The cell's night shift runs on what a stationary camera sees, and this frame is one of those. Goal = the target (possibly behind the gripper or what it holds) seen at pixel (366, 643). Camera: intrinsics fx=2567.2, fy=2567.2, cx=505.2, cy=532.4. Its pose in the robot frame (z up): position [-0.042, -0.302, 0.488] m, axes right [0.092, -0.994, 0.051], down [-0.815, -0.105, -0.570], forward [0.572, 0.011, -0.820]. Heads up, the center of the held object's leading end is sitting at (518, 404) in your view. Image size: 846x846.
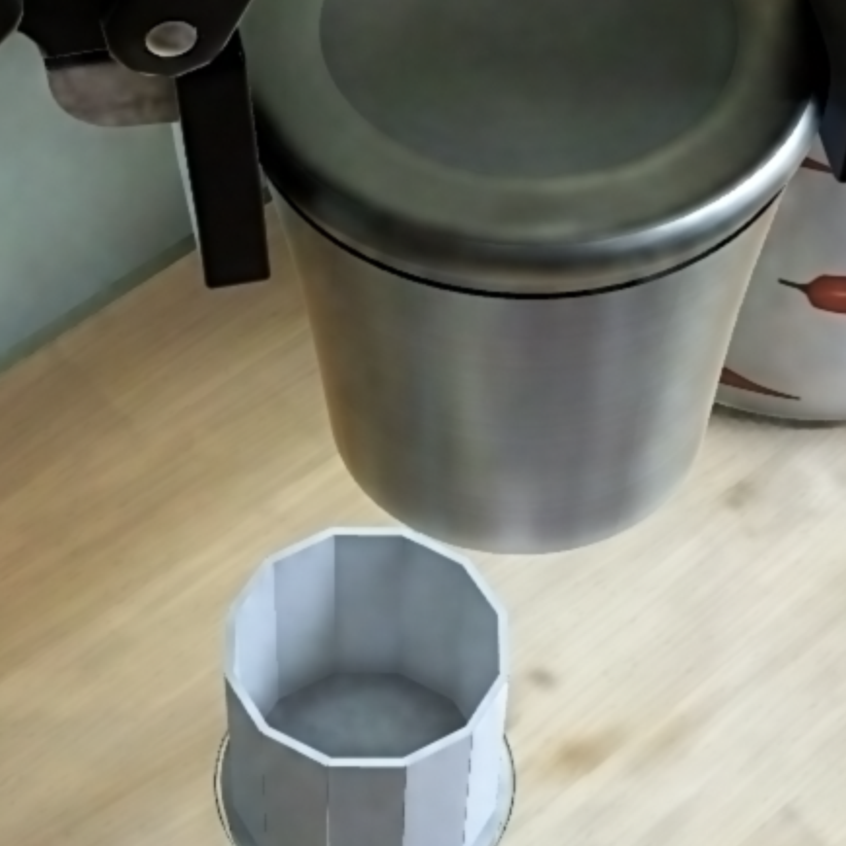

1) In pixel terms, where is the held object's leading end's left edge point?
(328, 399)

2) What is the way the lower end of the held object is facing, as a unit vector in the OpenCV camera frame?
[-0.01, 0.60, 0.80]

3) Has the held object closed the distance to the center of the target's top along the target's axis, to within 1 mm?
No

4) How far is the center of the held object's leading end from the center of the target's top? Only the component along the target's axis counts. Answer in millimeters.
60 mm

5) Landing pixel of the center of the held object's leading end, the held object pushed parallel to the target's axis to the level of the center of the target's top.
(495, 656)

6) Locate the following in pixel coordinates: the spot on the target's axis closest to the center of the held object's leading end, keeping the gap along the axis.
(370, 388)

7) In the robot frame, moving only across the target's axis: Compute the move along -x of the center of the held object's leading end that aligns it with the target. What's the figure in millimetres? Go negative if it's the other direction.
0

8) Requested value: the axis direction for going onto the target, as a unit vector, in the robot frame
[0.00, 0.00, -1.00]

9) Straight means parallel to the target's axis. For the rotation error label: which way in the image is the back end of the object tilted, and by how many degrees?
Left, 2.2°

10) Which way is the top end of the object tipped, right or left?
It's tipped left.

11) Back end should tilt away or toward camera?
toward

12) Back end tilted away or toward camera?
away

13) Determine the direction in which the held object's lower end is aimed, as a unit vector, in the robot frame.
[-0.03, -0.04, -1.00]

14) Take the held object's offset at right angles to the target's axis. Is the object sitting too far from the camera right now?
No

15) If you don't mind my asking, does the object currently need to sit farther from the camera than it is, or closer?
farther

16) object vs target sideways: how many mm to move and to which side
19 mm, left
